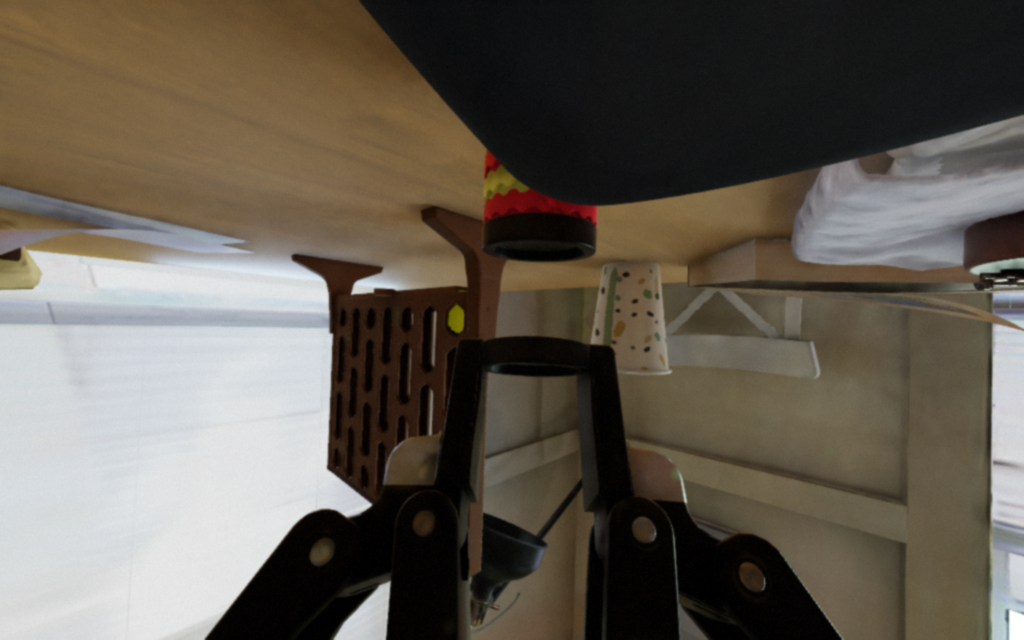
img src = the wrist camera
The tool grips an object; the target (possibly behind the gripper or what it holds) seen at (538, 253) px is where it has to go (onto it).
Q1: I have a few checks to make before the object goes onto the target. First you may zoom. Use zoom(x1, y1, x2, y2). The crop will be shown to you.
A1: zoom(440, 220, 640, 420)
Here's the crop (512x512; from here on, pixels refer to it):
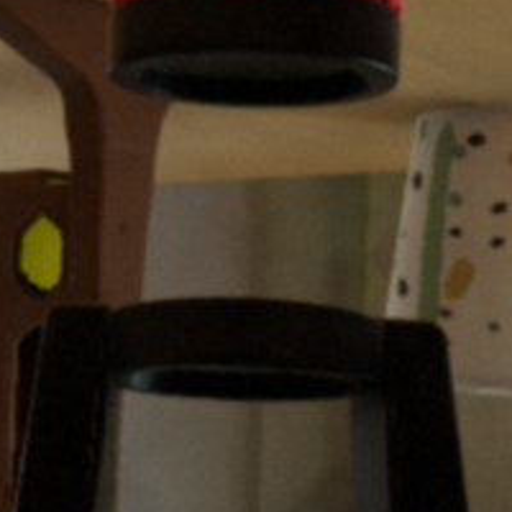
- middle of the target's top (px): (251, 84)
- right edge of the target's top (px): (398, 87)
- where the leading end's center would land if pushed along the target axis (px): (249, 81)
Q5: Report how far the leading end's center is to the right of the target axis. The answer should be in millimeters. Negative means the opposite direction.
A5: -0.2
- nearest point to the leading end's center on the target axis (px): (242, 326)
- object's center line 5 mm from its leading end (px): (239, 373)
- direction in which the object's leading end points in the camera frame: [0.04, -0.97, 0.25]
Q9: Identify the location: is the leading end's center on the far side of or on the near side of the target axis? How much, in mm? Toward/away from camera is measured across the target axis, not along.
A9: near side, 1.5 mm
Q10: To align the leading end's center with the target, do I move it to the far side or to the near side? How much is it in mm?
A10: far side, 1.5 mm
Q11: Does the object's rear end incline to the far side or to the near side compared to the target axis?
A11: near side
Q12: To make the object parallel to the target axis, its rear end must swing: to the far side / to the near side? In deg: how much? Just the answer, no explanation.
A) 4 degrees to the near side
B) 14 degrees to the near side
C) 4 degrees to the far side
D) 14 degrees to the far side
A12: D
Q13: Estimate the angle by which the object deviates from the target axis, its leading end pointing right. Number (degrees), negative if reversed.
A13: 0
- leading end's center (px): (241, 327)
